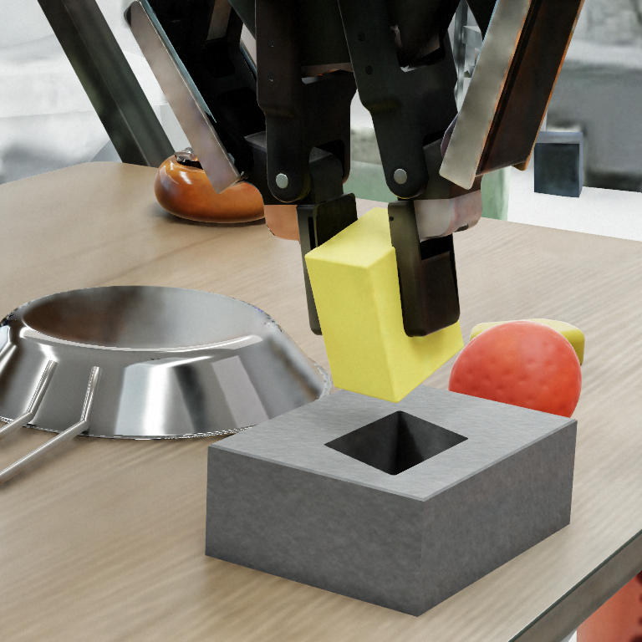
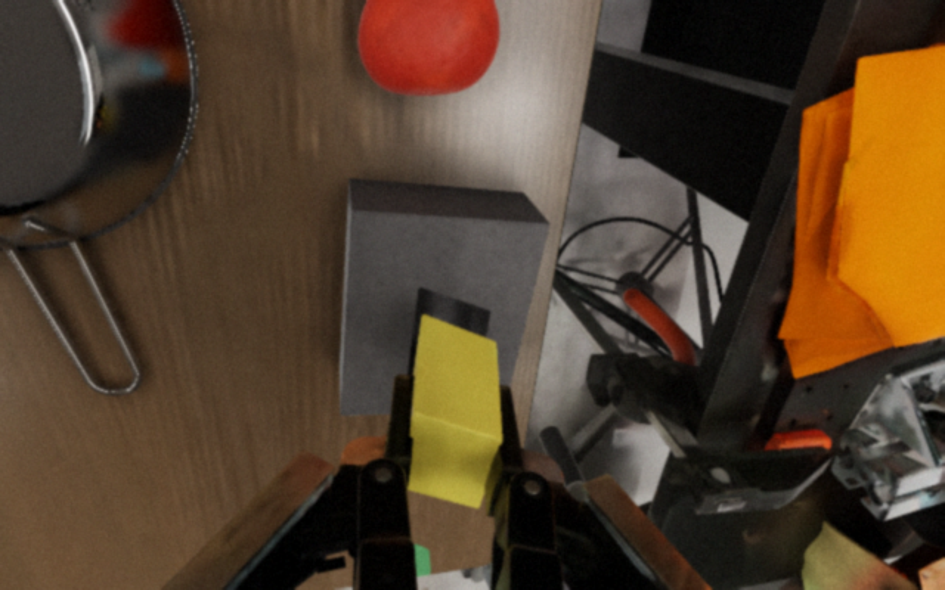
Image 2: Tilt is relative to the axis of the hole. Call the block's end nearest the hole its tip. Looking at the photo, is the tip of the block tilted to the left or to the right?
To the right.

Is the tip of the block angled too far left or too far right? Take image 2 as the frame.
Too far right

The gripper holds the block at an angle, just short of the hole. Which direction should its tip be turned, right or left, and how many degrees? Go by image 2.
Left, 13 degrees

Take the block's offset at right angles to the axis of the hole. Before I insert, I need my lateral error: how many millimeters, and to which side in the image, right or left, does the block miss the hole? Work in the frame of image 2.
1.1 mm, left

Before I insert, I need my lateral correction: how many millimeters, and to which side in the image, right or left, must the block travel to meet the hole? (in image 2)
1.1 mm, right

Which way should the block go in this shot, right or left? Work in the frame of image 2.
It should go right.

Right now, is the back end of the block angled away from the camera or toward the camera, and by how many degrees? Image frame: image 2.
Away from the camera, 7 degrees

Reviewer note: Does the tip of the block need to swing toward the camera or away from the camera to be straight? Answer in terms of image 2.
The tip needs to swing 7° away from the camera.

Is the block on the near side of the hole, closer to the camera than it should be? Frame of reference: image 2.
Yes

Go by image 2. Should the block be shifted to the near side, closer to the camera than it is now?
No
